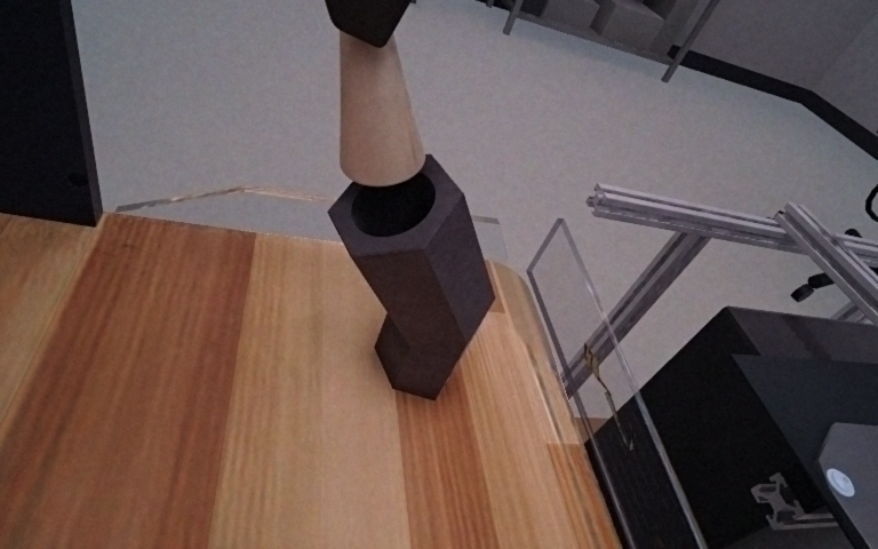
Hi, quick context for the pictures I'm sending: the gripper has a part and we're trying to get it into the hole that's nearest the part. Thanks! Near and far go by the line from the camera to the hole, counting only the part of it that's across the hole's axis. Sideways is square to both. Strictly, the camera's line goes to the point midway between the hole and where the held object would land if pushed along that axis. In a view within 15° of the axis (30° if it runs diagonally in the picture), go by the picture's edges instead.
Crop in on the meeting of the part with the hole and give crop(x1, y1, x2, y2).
crop(180, 20, 520, 360)
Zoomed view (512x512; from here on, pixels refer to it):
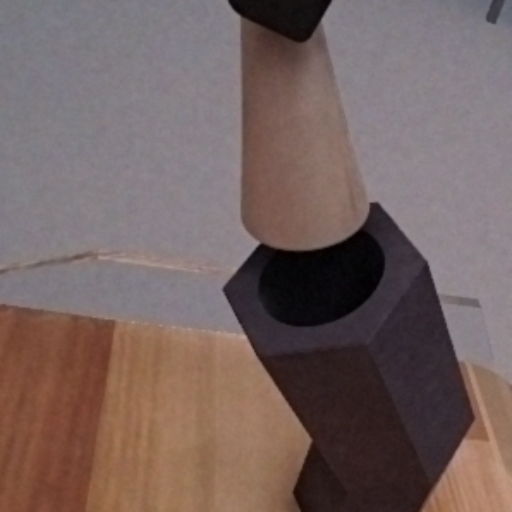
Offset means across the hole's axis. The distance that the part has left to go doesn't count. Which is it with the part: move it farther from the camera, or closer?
Move it closer to the camera, 11 mm.
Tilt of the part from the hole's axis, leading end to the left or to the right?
Left
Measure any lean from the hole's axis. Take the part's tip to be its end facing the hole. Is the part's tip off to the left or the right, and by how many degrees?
The left, 14°
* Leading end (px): (305, 211)
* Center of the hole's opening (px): (320, 273)
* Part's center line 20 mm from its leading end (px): (293, 116)
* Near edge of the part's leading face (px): (324, 250)
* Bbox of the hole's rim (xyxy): [258, 225, 384, 326]
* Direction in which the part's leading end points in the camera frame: [0.02, 0.65, 0.76]
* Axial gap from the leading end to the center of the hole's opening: 6 mm
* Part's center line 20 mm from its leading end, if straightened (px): (266, 126)
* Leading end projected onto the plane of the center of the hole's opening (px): (316, 235)
